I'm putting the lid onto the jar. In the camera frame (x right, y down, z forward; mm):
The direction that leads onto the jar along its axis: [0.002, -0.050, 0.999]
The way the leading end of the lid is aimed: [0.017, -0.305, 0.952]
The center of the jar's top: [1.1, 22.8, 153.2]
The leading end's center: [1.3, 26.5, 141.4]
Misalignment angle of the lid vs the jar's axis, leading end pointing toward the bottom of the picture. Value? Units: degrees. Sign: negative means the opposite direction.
-15

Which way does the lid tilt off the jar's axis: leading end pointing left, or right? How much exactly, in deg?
1° right

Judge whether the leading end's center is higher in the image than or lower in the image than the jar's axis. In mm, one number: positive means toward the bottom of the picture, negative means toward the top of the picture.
3.1

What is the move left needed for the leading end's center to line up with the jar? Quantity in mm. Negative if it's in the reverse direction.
0.3
